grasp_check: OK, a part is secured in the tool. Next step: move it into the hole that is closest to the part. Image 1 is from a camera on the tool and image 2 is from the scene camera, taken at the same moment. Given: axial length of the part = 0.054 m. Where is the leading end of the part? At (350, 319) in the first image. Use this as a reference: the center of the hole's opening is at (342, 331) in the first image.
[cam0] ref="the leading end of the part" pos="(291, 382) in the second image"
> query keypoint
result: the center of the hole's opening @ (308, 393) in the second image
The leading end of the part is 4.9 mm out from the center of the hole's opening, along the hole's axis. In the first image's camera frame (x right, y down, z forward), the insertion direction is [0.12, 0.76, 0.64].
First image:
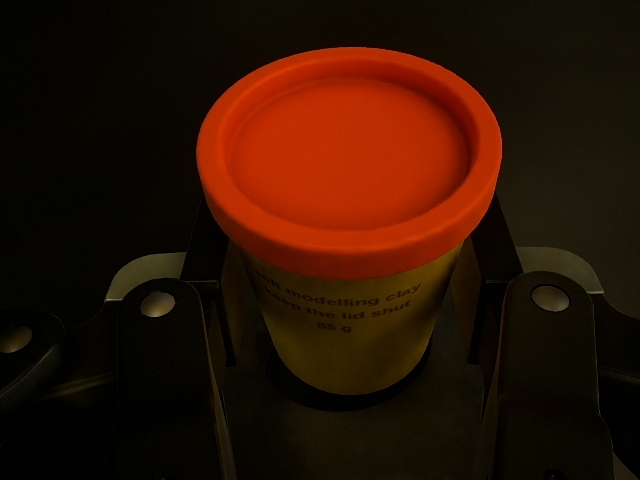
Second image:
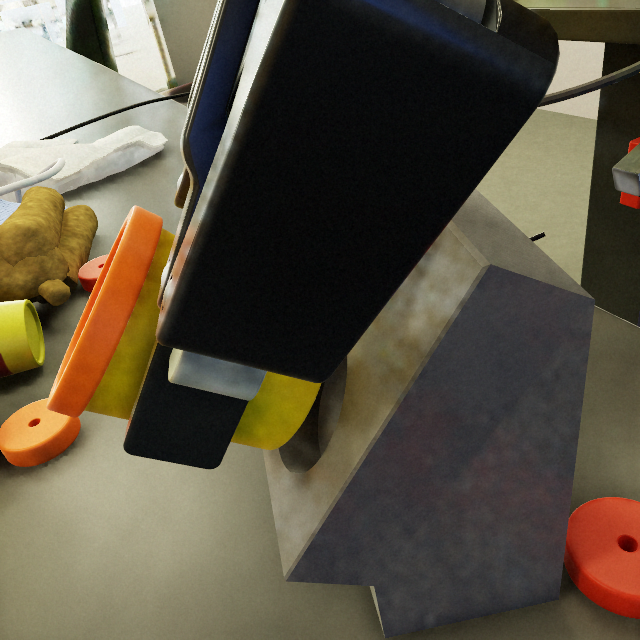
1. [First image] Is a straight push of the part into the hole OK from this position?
No. Tilt the part's rear end 3 degrees left and 8 degrees away from the camera, pivoting on its leading end. Shift the part 0.002 m left and 0.001 m away from the camera. Then guide it straight in.
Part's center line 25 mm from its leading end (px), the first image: (348, 248)
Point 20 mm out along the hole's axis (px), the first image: (334, 270)
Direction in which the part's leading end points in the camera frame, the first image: [0.05, 0.66, 0.75]
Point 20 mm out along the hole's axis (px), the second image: (238, 379)
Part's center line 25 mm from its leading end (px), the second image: (205, 349)
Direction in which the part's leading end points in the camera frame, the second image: [0.85, 0.37, 0.38]
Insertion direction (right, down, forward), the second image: [0.89, 0.23, 0.39]
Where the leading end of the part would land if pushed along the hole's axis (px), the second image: (307, 385)
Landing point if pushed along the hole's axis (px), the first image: (351, 333)
